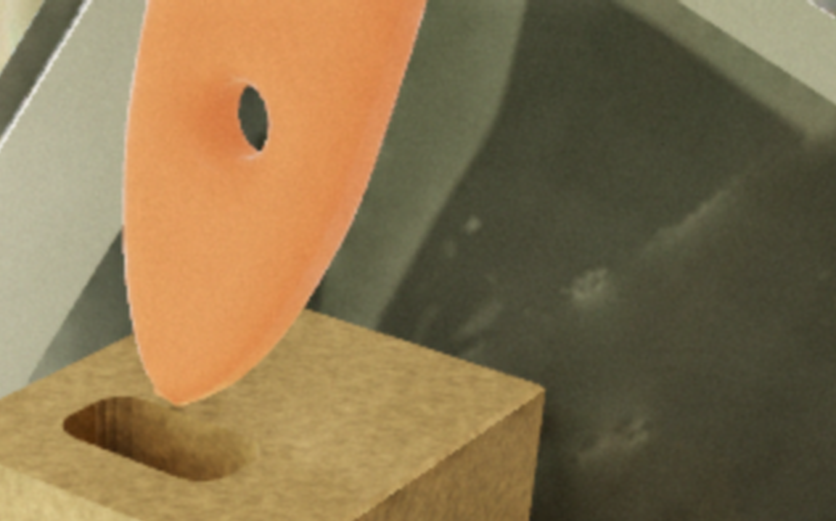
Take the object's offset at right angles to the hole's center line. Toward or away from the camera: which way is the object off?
Away from the camera
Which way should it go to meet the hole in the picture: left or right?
Left
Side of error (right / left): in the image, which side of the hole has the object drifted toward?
Right
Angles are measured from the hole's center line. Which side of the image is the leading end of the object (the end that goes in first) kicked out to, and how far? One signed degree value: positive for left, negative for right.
12.0°
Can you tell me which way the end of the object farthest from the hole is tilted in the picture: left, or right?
Right
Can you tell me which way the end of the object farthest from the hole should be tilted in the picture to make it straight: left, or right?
Left
